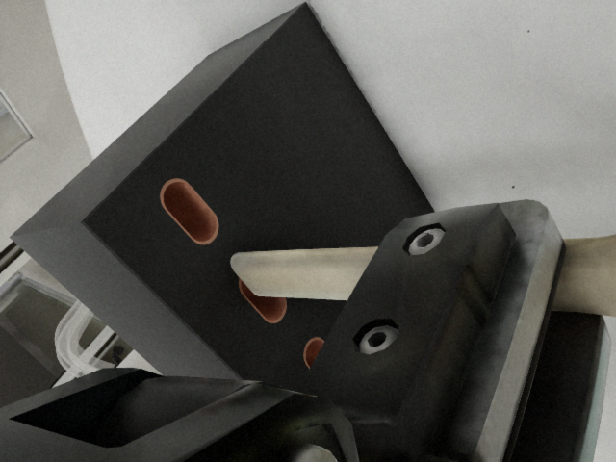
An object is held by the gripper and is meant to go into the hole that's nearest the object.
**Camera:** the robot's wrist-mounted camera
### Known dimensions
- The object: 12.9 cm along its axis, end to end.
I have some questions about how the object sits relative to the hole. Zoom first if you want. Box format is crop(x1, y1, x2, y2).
crop(200, 180, 400, 380)
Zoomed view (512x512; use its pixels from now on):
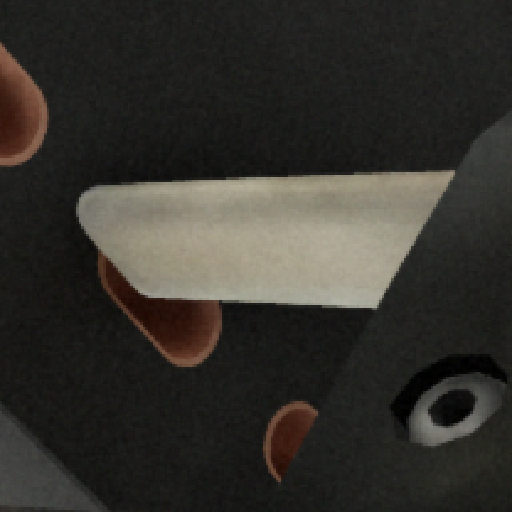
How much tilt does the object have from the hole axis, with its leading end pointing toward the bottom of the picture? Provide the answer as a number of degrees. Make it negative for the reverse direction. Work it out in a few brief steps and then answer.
Leading end at (120, 241)
30 mm back along its center line: (351, 245)
If it were straight, that would be at (351, 238)
The difference has a component of 6.7 px toward the bottom of the picture
At about 13.01 px/mm, that's 6.7 / 13.01 = 0.5 mm
Its back end leans asin(0.5 / 30) = 1° that way, so its leading end points toward the top of the picture
So: -1
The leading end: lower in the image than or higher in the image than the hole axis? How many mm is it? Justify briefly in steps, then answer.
Leading end at (120, 241), hole at (162, 292)
Gap along the axis ≈ 0.2 mm
Pushed straight in, it lands at (118, 241)
Its miss has a component of 50.3 px toward the top of the picture
Scale that way ≈ 10.71 px/mm
Offset = 50.3 / 10.71 = 4.7 mm
So: 4.7 mm higher
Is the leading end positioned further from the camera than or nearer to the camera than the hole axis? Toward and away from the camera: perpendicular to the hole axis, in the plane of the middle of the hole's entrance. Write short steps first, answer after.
Leading end at (120, 241), hole at (162, 292)
Gap along the axis ≈ 0.2 mm
Pushed straight in, it lands at (118, 241)
Its miss has a component of 44.4 px nearer to the camera
Scale that way ≈ 8.53 px/mm
Offset = 44.4 / 8.53 = 5.2 mm
So: Nearer
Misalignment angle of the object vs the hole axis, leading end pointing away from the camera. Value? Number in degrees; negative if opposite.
0
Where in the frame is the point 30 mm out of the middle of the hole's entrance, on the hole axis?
(395, 299)
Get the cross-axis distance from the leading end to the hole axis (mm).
7.0
